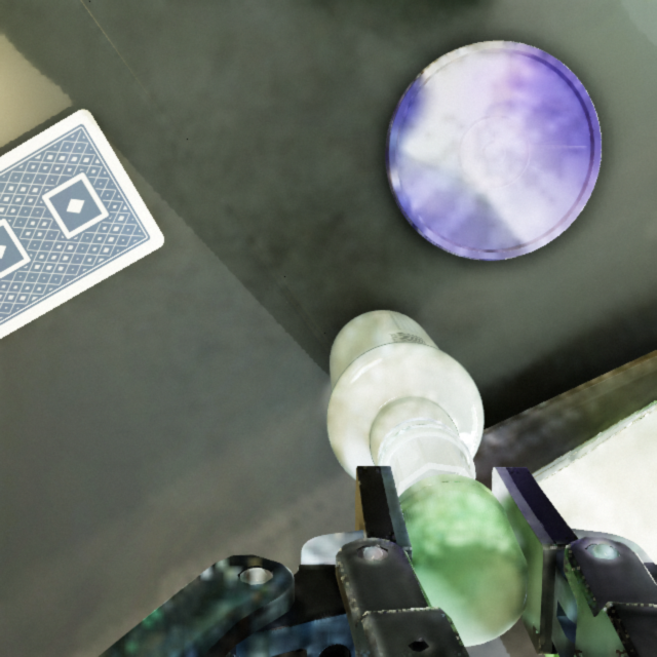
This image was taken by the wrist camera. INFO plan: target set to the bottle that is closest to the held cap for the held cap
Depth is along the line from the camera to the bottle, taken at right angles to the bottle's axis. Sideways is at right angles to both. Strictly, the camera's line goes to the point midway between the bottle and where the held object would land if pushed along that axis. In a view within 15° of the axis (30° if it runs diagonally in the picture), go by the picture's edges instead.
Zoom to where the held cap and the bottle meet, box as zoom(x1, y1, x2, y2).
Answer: zoom(350, 420, 550, 620)
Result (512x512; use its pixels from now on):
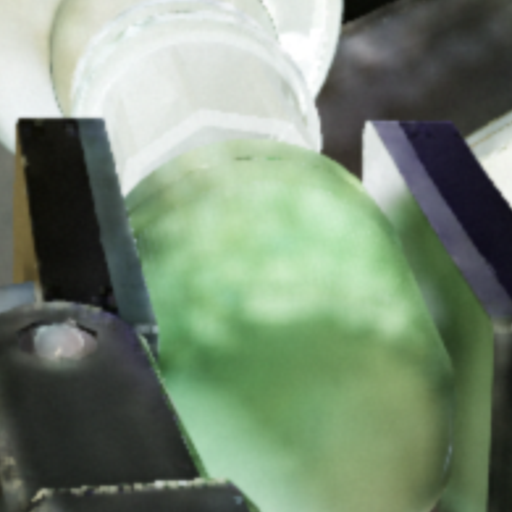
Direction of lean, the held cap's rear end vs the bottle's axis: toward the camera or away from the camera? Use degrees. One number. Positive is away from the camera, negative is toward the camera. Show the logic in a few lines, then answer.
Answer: If it were straight, the held cap would be seen about 25° from end-on
It's seen about 33° from end-on
Its rear end leans 33 - 25 = 8° away from the camera, so its leading end points toward the camera
=> +8
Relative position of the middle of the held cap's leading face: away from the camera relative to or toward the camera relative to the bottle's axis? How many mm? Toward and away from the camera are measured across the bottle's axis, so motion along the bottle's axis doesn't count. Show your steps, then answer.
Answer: Leading end at [243, 272], bottle at [226, 218]
Gap along the axis ≈ 10.9 mm
Pushed straight on, it lands at [223, 220]
Its miss has a component of 0.7 px away from the camera
Scale that way ≈ 10.71 px/mm
Offset = 0.7 / 10.71 = 0.1 mm
=> 0.1 mm away
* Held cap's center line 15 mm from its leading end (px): [275, 379]
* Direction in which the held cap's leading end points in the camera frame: [-0.02, -0.30, 0.95]
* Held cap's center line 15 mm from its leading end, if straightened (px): [275, 355]
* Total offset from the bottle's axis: 0.4 mm
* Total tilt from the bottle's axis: 8 deg
